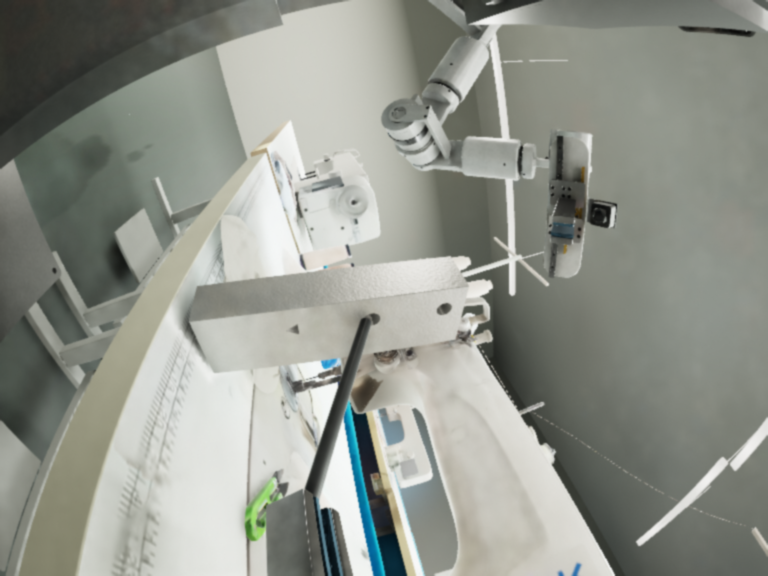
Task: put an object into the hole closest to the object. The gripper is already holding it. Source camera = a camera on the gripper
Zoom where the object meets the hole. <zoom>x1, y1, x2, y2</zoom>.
<zoom>330, 270, 430, 370</zoom>
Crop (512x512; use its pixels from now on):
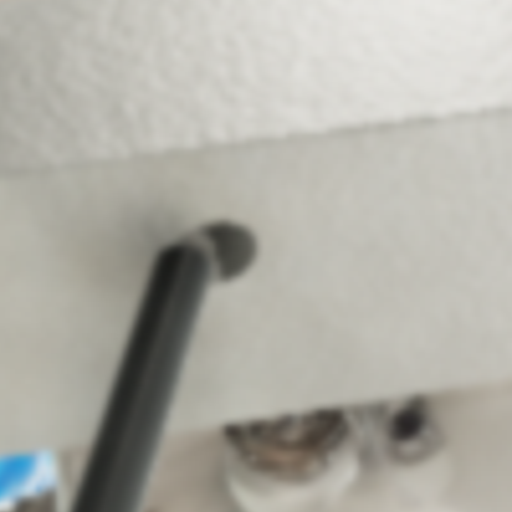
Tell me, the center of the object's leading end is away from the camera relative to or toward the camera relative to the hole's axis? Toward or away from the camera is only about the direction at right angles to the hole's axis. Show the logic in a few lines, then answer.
Leading end at [183, 267], hole at [213, 254]
Gap along the axis ≈ 2.3 mm
Pushed straight in, it lands at [179, 254]
Its miss has a component of 9.2 px toward the camera
Scale that way ≈ 5.7 px/mm
Offset = 9.2 / 5.7 = 1.6 mm
So: Toward
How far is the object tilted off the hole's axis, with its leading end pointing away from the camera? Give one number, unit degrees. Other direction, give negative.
+11
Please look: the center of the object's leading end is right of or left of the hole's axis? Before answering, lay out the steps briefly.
Leading end at [183, 267], hole at [213, 254]
Gap along the axis ≈ 2.3 mm
Pushed straight in, it lands at [179, 254]
Its miss has a component of 32.8 px left
Scale that way ≈ 8.34 px/mm
Offset = 32.8 / 8.34 = 3.9 mm
So: Left
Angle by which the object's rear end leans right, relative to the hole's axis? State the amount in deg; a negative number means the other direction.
-21
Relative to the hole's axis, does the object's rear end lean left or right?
Left
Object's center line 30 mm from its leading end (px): [126, 445]
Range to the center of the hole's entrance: 22.1 cm
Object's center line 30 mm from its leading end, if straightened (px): [238, 463]
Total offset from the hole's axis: 4.3 mm
